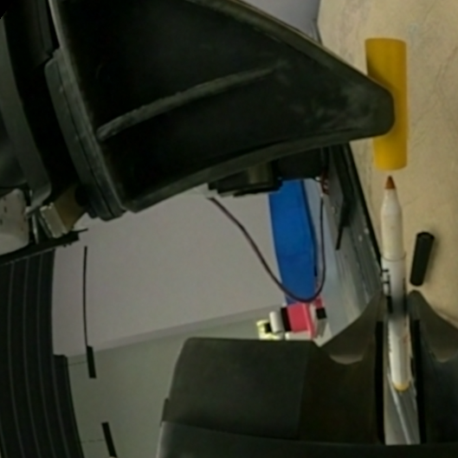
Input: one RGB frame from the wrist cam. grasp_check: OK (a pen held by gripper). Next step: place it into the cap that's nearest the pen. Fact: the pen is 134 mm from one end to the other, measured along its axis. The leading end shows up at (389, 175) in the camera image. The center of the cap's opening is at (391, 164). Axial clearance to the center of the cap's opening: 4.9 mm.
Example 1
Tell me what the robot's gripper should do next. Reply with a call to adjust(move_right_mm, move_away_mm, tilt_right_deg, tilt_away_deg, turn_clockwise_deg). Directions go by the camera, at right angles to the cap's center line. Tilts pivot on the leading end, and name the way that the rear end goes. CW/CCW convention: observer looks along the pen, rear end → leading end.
adjust(0.6, -2.3, 0, -1, 0)
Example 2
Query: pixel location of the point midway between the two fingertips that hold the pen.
(397, 287)
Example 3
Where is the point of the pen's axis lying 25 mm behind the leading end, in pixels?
(393, 235)
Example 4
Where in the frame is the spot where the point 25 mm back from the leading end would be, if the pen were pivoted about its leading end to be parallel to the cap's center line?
(393, 236)
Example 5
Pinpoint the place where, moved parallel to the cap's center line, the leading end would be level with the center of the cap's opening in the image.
(389, 162)
